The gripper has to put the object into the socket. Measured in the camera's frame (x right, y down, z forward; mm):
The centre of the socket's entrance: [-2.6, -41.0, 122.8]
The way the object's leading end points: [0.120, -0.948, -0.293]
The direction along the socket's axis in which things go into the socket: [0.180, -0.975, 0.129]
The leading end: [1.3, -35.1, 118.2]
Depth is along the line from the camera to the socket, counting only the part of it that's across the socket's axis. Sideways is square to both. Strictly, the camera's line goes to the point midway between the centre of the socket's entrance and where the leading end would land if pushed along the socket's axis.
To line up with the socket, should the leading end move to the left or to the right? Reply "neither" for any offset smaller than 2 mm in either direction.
Left

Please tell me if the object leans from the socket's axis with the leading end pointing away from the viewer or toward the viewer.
Toward

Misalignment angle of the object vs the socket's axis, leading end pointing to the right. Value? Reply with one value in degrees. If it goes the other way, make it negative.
-4.6

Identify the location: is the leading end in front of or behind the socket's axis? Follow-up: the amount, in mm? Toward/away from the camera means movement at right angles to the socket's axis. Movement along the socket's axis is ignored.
4 mm in front
